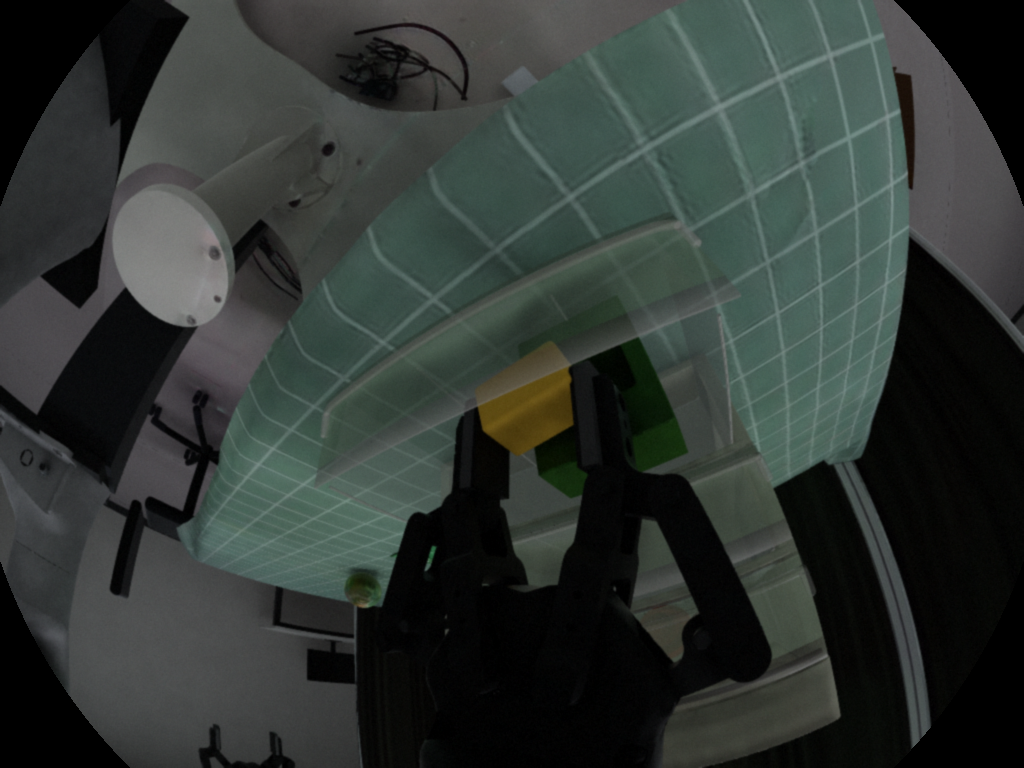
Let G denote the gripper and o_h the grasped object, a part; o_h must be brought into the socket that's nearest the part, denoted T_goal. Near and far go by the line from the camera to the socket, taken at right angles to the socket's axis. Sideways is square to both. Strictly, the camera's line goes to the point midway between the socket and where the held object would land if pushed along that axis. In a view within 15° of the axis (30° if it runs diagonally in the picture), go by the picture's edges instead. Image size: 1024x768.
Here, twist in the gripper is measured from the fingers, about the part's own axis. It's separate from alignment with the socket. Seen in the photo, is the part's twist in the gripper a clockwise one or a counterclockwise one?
It's a counterclockwise twist.
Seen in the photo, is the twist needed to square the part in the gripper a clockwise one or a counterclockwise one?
It's a clockwise twist.
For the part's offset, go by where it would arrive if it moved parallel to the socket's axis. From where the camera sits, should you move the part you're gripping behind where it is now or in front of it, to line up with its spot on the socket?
Behind
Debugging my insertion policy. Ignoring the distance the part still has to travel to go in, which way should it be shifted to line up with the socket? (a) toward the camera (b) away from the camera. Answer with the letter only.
b
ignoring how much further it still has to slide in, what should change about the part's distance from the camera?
make it farther
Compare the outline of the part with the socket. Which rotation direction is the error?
Counterclockwise
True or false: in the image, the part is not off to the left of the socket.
False
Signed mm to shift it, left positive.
-20.8 mm
